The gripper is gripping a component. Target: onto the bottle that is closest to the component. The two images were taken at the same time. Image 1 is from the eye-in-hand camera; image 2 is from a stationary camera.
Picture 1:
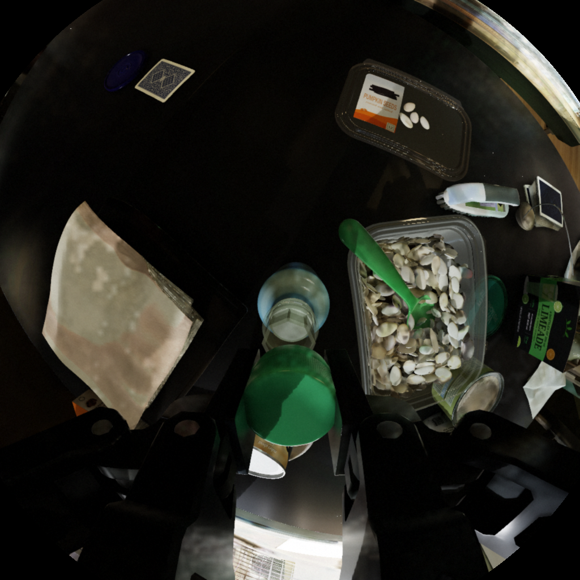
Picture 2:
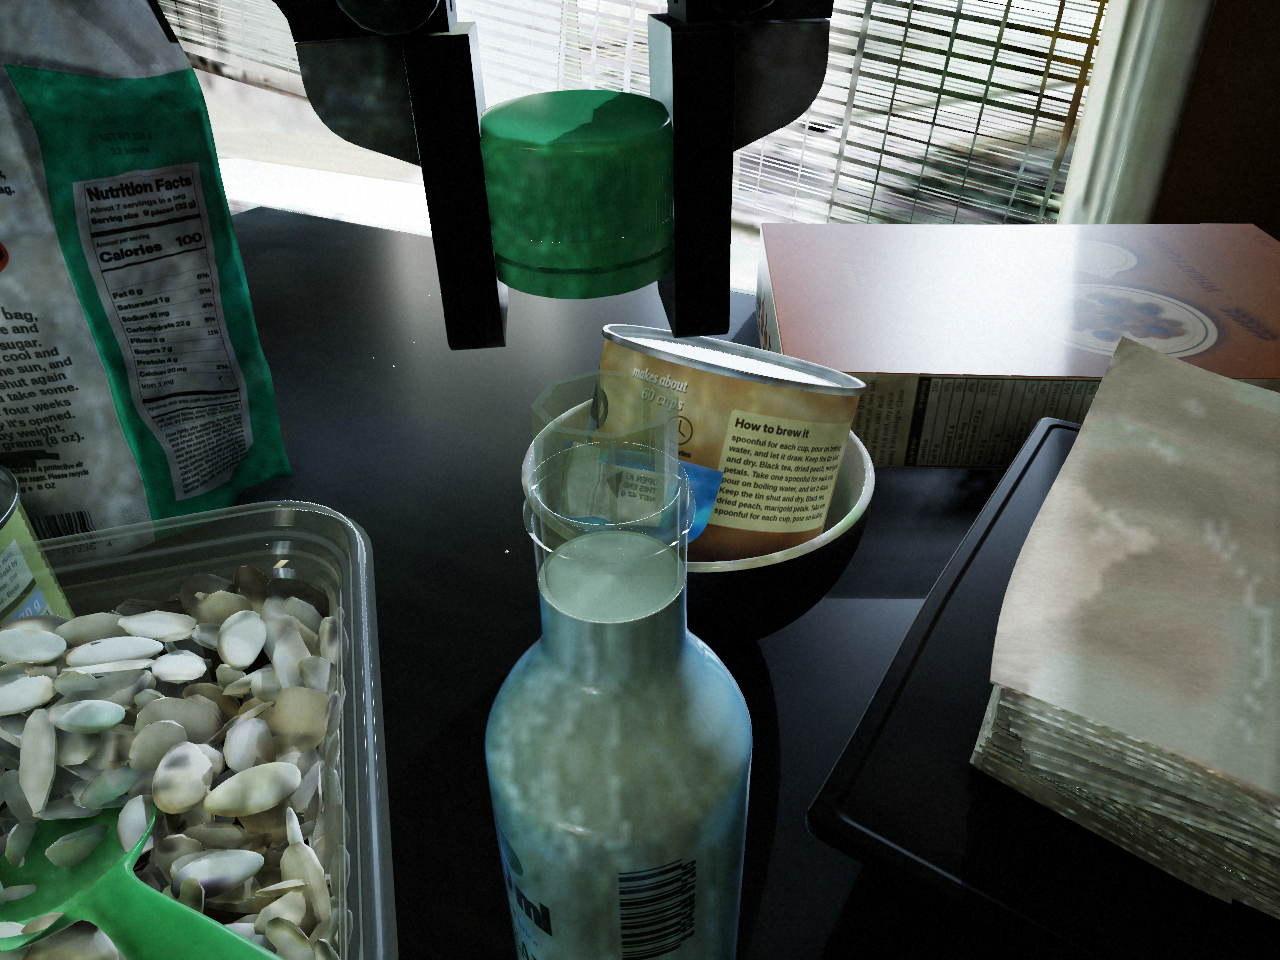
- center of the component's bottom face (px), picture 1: (291, 380)
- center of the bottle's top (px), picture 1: (288, 343)
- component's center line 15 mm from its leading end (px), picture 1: (290, 405)
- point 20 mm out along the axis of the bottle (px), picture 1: (285, 367)
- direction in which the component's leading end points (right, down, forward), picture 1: [0.03, -0.08, 1.00]
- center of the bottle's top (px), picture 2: (604, 401)
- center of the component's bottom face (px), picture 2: (583, 257)
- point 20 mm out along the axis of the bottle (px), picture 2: (599, 263)
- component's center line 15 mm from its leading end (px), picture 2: (576, 143)
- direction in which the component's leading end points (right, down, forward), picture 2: [0.02, 0.79, 0.61]
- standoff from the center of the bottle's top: 19 mm
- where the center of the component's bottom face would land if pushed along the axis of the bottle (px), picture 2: (589, 385)
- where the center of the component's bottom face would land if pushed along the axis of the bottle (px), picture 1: (293, 356)
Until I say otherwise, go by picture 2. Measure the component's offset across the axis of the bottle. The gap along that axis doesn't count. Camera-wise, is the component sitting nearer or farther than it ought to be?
farther
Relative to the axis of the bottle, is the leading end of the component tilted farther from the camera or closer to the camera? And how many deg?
farther, 5°
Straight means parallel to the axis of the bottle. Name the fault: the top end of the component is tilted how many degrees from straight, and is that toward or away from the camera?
5 degrees toward the camera
